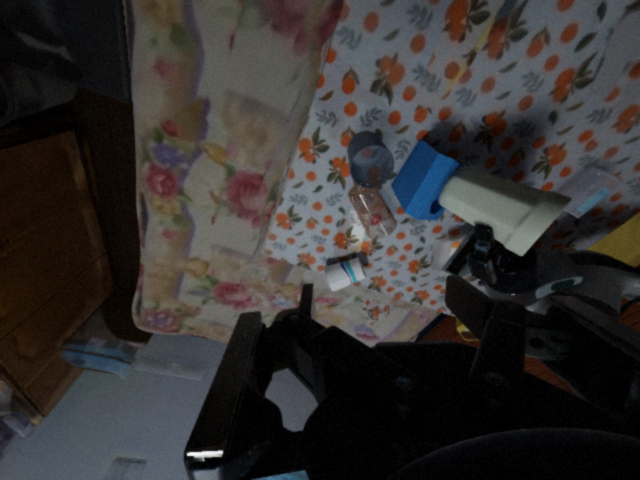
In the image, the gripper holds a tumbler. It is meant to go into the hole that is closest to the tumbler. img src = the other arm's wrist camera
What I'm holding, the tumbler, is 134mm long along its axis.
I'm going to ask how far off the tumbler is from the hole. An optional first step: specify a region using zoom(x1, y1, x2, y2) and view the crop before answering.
zoom(420, 110, 590, 280)
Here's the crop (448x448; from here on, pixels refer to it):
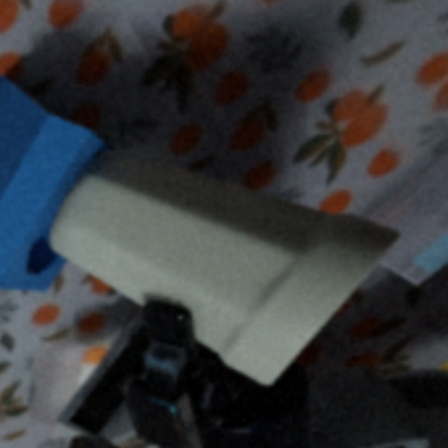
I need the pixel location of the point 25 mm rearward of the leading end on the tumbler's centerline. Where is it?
(121, 218)
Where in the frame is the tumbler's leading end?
(81, 200)
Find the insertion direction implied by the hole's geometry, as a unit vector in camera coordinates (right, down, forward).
[-0.63, -0.54, 0.56]
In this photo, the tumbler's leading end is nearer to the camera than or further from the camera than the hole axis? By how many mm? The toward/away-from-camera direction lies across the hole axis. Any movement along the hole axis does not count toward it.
Hard to tell from this view: somewhere between 13.0 mm nearer and 9.0 mm further. A closer look or another angle would help.
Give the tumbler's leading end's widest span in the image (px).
114
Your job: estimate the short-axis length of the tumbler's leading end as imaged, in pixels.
32
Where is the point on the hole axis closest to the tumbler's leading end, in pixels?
(66, 227)
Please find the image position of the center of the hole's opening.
(62, 226)
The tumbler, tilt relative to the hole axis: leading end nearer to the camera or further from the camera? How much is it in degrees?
0°
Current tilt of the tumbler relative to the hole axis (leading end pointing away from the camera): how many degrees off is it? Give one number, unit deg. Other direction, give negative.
0
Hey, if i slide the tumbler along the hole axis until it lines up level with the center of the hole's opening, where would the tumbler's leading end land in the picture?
(77, 198)
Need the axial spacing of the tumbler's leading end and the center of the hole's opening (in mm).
2.6
